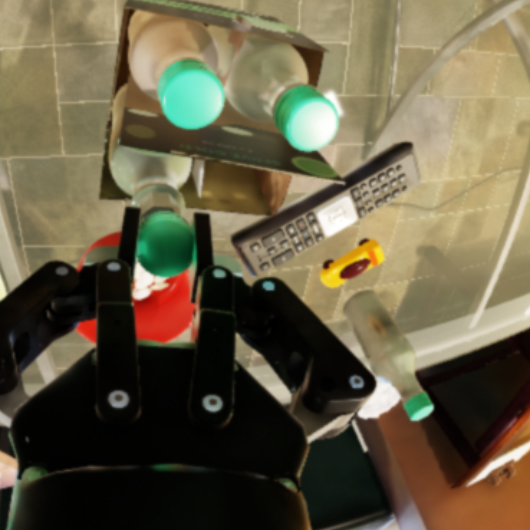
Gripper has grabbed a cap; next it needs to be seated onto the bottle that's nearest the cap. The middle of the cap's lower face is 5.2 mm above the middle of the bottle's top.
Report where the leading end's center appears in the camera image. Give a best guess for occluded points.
(164, 238)

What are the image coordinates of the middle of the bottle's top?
(159, 225)

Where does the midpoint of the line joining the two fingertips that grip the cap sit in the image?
(165, 229)

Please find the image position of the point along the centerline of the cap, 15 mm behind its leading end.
(165, 248)

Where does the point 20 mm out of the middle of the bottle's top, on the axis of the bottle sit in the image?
(163, 251)

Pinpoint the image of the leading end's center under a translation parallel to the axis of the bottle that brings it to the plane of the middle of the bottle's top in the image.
(163, 232)

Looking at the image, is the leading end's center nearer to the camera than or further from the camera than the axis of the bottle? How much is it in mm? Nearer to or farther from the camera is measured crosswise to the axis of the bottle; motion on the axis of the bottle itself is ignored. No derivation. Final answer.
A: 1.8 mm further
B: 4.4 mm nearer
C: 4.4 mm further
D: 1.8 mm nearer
C

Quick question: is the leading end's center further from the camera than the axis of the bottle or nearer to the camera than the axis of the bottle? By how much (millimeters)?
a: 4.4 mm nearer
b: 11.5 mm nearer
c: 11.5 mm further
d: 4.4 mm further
d

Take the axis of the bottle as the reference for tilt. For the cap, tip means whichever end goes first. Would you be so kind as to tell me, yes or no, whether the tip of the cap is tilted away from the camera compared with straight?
Yes

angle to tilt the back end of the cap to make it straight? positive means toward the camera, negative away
-20°

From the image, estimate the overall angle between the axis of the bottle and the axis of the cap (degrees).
20°
